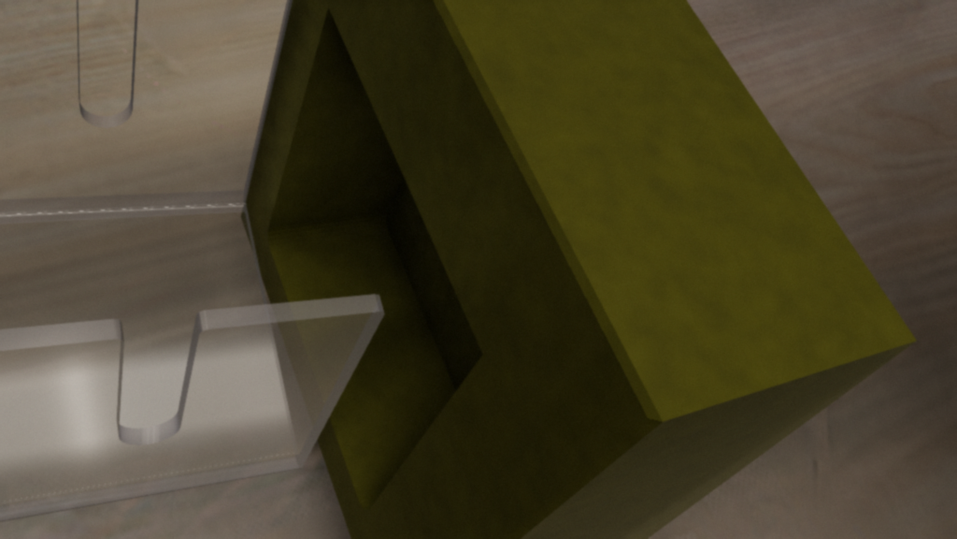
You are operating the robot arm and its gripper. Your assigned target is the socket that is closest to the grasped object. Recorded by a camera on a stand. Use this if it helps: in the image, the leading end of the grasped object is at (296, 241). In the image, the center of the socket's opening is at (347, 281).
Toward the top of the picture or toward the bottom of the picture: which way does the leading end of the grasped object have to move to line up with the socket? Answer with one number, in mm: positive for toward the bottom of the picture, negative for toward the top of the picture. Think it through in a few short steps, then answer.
Leading end at (296, 241), socket at (347, 281)
Gap along the axis ≈ 7.0 mm
Pushed straight in, it lands at (331, 235)
Its miss has a component of 47.8 px toward the top of the picture
Scale that way ≈ 5.27 px/mm
Offset = 47.8 / 5.27 = 9.1 mm
Final answer: 9.1
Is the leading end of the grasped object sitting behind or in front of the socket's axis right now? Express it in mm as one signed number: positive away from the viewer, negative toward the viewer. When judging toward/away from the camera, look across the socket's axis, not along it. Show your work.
Leading end at (296, 241), socket at (347, 281)
Gap along the axis ≈ 7.0 mm
Pushed straight in, it lands at (331, 235)
Its miss has a component of 8.4 px away from the viewer
Scale that way ≈ 1.86 px/mm
Offset = 8.4 / 1.86 = 4.5 mm
Final answer: 4.5
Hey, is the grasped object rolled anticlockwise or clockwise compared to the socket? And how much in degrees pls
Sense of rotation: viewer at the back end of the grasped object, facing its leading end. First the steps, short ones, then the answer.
Across its leading end, its midline runs from (264, 101) to (334, 406)
Matched to the socket, that would run from (263, 104) to (336, 404)
So it's rolled about 2° clockwise
Final answer: 2° clockwise
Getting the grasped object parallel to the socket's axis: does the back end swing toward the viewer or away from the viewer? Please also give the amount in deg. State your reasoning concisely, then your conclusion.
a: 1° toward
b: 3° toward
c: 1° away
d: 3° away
Leading end at (296, 241)
30 mm back along its center line: (126, 251)
If it were straight, that would be at (129, 266)
The difference has a component of 1.6 px away from the viewer
At about 0.89 px/mm, that's 1.6 / 0.89 = 1.8 mm
Its back end leans asin(1.8 / 30) = 3° that way, so its leading end points toward the viewer
Final answer: b
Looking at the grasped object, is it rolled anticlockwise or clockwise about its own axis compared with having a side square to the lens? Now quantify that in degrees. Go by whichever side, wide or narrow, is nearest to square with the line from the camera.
32° anticlockwise
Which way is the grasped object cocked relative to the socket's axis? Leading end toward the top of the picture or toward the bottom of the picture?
down
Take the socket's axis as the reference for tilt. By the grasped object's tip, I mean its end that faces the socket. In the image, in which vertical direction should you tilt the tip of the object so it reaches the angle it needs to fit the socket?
Up
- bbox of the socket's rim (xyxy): [265, 7, 482, 516]
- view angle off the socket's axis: 69°
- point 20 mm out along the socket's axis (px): (242, 300)
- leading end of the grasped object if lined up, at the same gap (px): (312, 287)
